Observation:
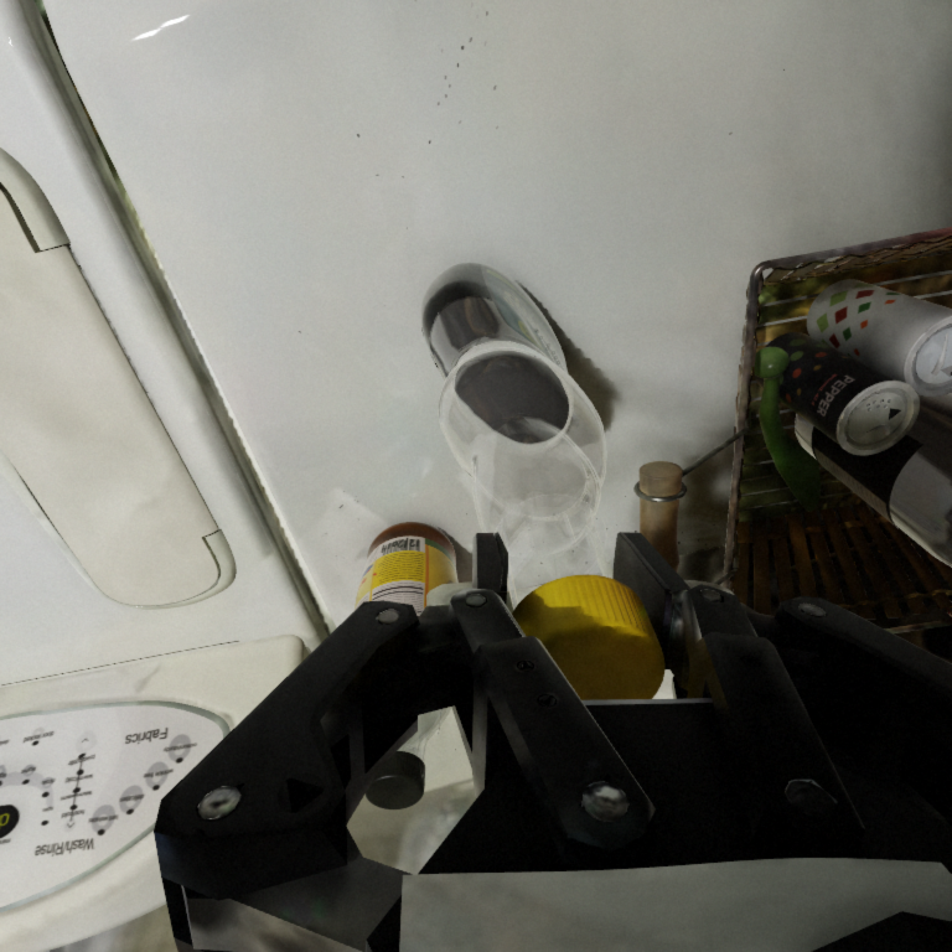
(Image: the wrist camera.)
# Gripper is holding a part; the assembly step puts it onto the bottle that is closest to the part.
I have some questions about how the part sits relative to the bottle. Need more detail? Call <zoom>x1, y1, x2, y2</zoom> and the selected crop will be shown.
<zoom>440, 460, 680, 700</zoom>
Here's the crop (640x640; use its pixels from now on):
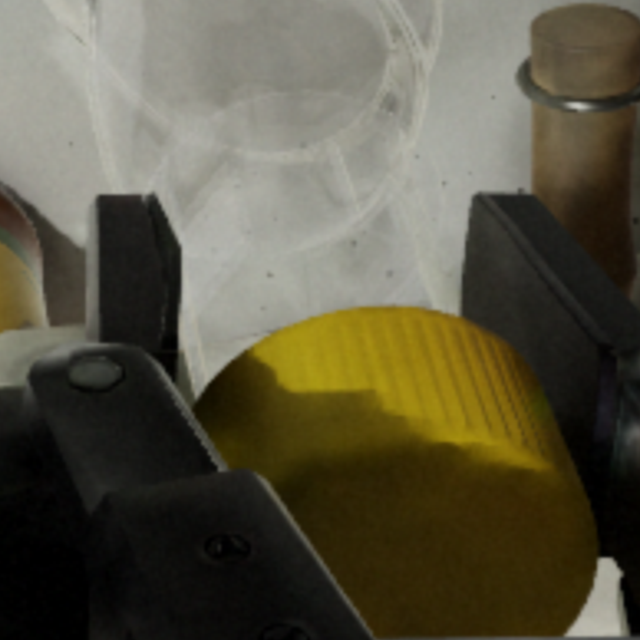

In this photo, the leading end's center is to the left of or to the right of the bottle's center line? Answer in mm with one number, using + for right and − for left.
0.8

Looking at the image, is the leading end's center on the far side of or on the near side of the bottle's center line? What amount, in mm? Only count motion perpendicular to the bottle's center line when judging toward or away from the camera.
far side, 4.5 mm
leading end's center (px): (362, 448)
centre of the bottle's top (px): (322, 336)
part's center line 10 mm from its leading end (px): (385, 531)
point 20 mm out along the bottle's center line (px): (364, 490)
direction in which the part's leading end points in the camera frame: [-0.05, -0.49, 0.87]
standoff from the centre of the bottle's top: 11.2 mm
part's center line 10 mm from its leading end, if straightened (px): (386, 532)
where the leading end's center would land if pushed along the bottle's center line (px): (339, 366)
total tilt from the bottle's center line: 1°
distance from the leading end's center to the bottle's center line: 4.6 mm
